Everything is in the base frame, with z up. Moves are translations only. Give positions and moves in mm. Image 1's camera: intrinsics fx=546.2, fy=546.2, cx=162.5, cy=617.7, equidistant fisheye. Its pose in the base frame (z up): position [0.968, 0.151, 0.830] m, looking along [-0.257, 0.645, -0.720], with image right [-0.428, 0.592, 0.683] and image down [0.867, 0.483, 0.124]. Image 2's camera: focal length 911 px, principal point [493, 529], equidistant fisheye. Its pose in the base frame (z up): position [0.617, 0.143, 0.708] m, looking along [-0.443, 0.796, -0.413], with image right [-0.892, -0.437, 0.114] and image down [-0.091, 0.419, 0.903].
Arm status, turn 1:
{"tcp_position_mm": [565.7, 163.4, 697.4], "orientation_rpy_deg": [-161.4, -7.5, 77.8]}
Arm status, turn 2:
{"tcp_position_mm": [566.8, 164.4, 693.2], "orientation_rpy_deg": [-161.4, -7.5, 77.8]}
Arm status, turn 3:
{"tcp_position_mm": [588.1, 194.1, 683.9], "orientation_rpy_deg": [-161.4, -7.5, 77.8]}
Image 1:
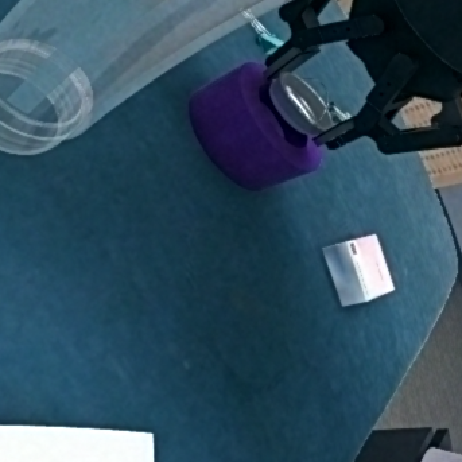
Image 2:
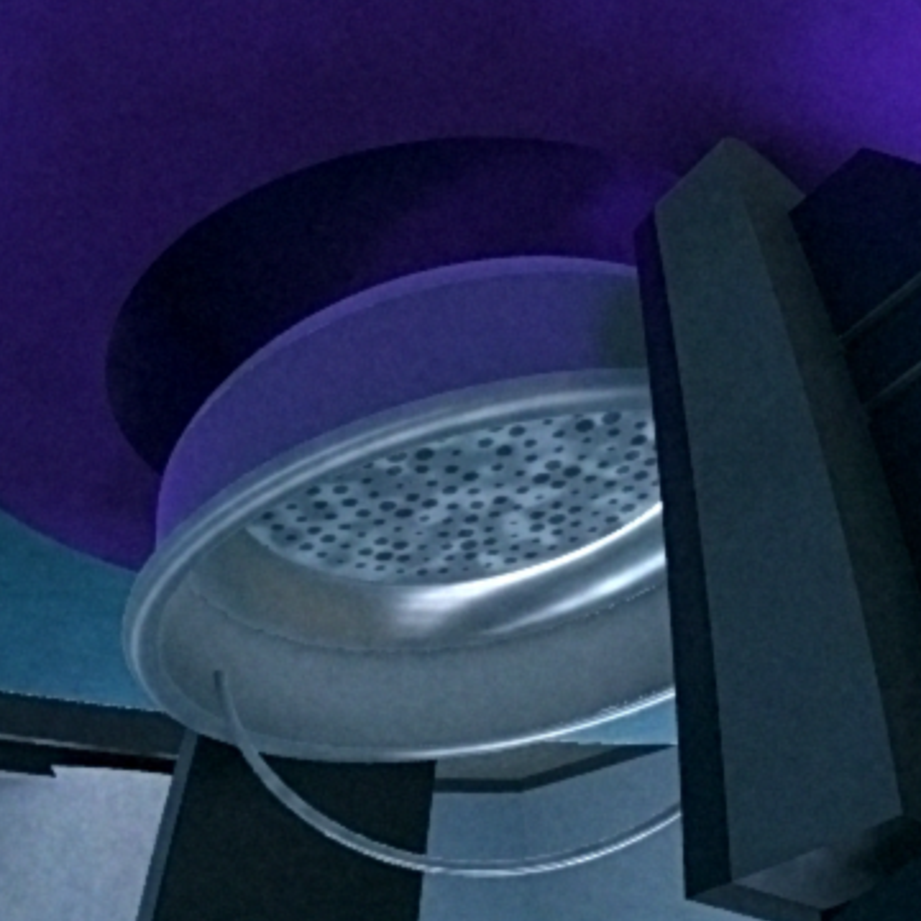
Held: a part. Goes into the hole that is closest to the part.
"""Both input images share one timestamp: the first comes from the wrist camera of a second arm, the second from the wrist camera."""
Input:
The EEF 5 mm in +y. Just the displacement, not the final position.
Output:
[0.0, 5.0, 0.0]
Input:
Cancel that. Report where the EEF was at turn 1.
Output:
[565.7, 163.4, 697.4]
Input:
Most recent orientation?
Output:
[-161.4, -7.5, 77.8]
